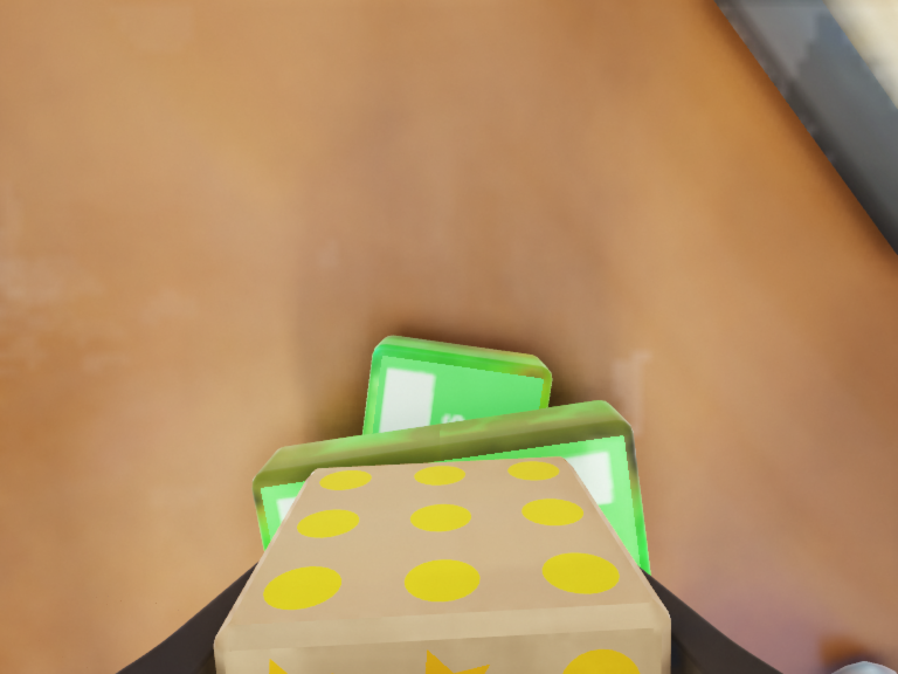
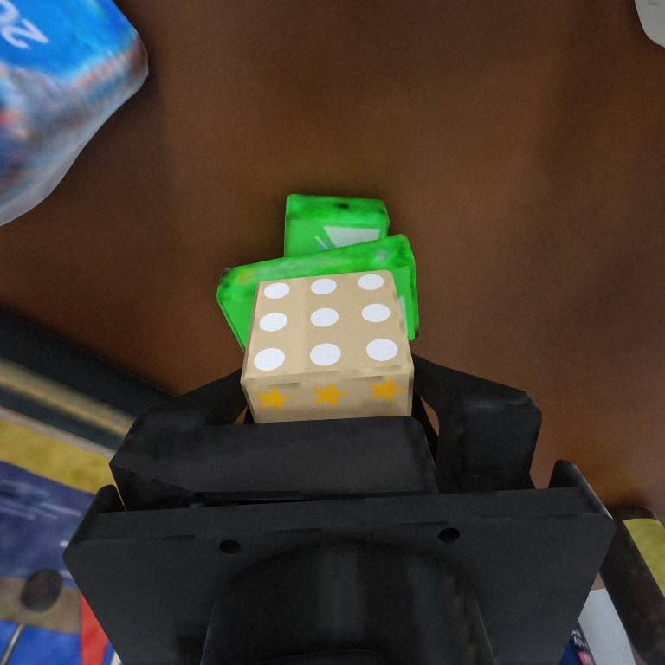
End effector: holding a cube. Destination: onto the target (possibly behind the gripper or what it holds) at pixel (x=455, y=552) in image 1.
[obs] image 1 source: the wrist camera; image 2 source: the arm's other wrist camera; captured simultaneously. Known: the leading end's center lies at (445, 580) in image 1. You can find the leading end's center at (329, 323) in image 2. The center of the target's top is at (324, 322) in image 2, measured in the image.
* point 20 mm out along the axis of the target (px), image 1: (457, 607)
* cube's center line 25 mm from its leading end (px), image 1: (447, 663)
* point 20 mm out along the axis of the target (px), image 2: (326, 354)
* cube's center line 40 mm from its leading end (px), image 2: (332, 396)
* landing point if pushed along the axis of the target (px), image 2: (329, 316)
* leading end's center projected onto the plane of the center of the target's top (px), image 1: (445, 568)
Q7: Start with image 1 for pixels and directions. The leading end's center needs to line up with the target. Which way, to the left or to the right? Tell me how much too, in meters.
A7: right, 0.0024 m
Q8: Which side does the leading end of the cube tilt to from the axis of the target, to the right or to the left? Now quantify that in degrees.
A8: left, 1°
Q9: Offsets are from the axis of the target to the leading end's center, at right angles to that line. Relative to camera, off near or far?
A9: Far
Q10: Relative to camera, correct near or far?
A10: Near
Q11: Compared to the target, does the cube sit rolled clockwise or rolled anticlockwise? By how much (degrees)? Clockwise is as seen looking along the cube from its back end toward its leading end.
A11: clockwise, 6°
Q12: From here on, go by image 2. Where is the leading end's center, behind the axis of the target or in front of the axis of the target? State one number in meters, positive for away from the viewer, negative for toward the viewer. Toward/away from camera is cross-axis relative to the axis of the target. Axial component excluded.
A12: -0.0037
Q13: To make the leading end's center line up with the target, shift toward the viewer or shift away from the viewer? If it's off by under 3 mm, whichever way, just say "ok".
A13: away
